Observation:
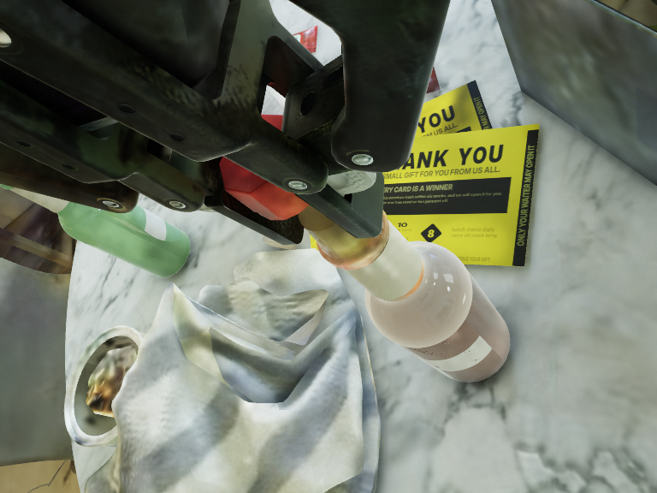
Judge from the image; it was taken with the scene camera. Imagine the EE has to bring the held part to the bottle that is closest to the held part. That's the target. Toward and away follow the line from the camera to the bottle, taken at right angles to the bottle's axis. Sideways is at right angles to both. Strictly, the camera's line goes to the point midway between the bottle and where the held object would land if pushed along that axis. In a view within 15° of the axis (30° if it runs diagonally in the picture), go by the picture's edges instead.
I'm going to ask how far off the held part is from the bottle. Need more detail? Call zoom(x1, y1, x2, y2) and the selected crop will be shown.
zoom(190, 100, 400, 310)
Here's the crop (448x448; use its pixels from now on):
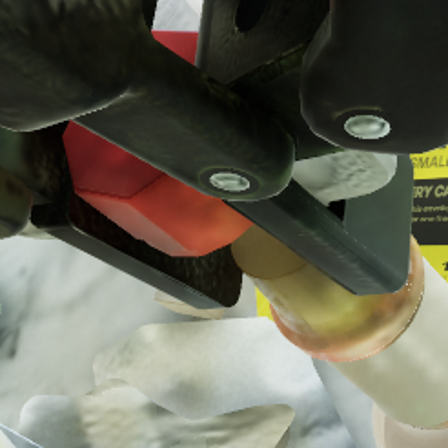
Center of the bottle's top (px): (281, 222)
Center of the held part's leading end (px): (209, 173)
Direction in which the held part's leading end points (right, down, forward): [0.49, 0.39, 0.78]
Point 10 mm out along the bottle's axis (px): (245, 188)
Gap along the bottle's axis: 21 mm
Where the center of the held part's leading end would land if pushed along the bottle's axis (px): (288, 246)
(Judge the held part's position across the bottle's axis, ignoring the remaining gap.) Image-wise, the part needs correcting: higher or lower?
Higher
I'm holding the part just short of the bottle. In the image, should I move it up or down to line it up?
up
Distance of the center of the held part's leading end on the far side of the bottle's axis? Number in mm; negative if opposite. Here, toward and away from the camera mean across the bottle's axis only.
-4
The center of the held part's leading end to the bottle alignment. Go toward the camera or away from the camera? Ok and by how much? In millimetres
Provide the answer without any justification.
4 mm away
